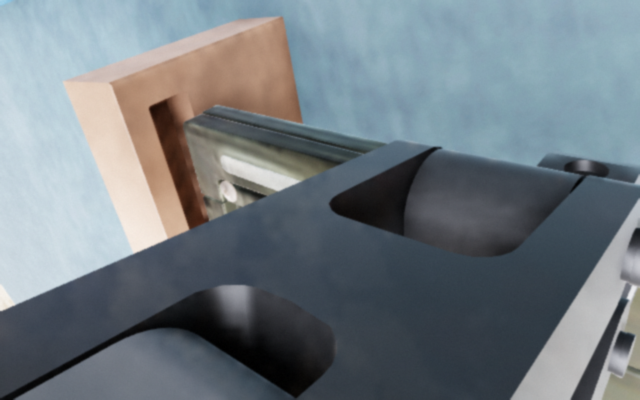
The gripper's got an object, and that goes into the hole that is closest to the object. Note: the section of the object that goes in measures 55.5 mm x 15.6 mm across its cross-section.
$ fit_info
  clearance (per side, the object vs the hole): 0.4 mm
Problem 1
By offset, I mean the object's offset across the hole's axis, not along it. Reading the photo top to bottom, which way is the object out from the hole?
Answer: Toward the bottom
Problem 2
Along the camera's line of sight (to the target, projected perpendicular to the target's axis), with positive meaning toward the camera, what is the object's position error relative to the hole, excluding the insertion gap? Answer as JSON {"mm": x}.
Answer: {"mm": -8}
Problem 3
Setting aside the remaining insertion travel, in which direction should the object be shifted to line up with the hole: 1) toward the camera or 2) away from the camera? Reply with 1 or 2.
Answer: 1
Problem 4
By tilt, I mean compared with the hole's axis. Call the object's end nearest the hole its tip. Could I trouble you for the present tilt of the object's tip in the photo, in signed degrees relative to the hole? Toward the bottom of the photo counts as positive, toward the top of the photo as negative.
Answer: -7°
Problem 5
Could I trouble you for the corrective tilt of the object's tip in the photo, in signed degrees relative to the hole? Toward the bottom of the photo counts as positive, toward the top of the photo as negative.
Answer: +7°
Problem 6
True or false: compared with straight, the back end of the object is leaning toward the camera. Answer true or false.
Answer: true
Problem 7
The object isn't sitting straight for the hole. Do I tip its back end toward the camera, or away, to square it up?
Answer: Away
